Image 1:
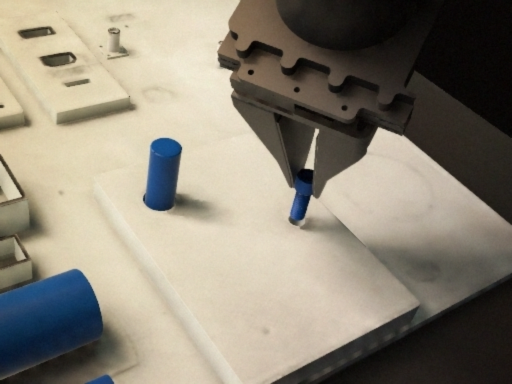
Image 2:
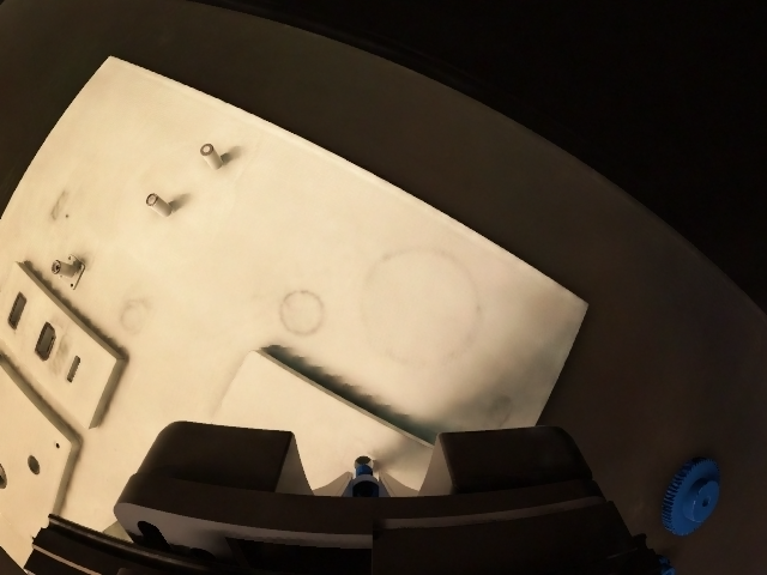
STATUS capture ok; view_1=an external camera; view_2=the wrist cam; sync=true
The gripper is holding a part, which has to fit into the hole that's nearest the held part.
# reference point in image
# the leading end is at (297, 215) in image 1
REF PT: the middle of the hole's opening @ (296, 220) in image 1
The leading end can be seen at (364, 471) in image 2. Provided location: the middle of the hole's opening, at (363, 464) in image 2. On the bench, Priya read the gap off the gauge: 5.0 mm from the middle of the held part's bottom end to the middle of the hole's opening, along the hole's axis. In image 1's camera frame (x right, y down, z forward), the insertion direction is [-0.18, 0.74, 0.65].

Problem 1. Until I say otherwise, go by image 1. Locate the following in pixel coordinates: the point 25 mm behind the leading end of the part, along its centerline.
(307, 180)
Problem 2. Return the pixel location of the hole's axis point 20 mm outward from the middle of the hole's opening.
(305, 192)
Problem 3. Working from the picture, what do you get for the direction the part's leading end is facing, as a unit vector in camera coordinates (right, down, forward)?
[-0.17, 0.74, 0.66]
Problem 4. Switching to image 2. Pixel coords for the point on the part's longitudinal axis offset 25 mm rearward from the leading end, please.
(365, 491)
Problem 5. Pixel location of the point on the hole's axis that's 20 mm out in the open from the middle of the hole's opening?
(365, 478)
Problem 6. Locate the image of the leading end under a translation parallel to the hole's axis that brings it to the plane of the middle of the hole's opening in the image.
(363, 468)
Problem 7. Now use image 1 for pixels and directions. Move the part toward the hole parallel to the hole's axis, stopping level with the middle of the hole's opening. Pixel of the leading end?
(295, 222)
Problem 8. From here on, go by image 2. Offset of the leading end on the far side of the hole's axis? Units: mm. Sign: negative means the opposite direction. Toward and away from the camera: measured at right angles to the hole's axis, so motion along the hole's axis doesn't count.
2
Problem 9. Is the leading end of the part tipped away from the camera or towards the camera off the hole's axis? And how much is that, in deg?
Towards, 1°
